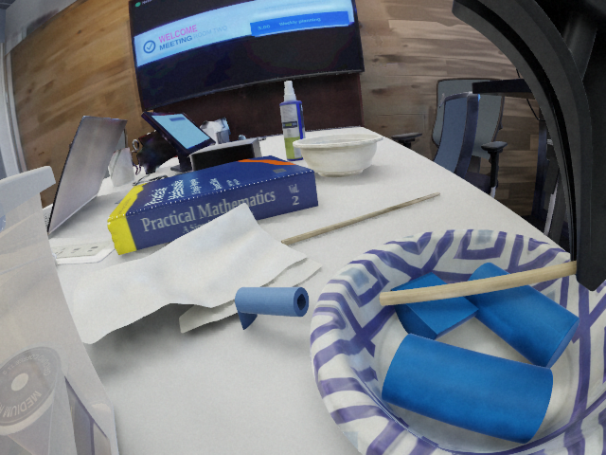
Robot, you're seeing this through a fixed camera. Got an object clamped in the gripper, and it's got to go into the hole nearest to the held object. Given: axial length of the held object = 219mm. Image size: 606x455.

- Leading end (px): (381, 299)
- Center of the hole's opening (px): (301, 302)
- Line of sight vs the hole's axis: 58°
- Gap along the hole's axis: 40 mm
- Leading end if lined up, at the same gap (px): (379, 302)
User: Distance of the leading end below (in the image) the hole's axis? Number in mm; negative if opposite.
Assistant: -1
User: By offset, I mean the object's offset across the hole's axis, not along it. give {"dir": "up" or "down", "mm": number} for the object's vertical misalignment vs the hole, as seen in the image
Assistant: {"dir": "up", "mm": 1}
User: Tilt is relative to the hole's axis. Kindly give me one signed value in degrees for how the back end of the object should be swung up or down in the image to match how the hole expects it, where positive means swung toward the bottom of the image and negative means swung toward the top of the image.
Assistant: +4°
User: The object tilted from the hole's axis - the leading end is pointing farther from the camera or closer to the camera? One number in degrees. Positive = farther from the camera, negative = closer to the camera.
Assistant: 2
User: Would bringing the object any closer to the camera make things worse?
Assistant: No
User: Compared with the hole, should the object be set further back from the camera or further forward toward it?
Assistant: Further forward
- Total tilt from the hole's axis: 4°
